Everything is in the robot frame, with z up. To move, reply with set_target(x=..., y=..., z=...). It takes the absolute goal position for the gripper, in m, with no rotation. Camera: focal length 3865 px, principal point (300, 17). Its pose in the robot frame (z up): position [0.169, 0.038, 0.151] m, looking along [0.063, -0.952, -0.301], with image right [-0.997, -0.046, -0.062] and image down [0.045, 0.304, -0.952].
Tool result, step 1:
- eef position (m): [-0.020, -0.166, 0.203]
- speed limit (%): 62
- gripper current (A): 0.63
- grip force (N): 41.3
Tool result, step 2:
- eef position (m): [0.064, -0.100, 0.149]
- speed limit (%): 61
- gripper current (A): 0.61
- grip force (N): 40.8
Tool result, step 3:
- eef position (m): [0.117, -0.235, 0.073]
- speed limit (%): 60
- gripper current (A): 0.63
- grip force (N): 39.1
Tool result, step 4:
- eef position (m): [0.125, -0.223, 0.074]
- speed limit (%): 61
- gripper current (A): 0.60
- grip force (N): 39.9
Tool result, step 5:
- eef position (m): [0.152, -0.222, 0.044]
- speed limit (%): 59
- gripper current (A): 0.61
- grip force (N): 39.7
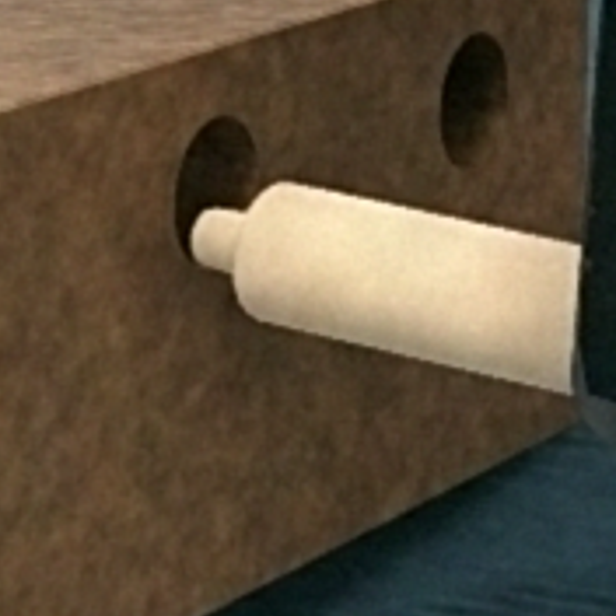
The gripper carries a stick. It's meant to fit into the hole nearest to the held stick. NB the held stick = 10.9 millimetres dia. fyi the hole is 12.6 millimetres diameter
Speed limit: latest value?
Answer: 59%
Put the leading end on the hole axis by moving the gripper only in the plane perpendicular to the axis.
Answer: set_target(x=0.149, y=-0.228, z=0.045)
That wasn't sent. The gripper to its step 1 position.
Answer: set_target(x=-0.020, y=-0.166, z=0.203)
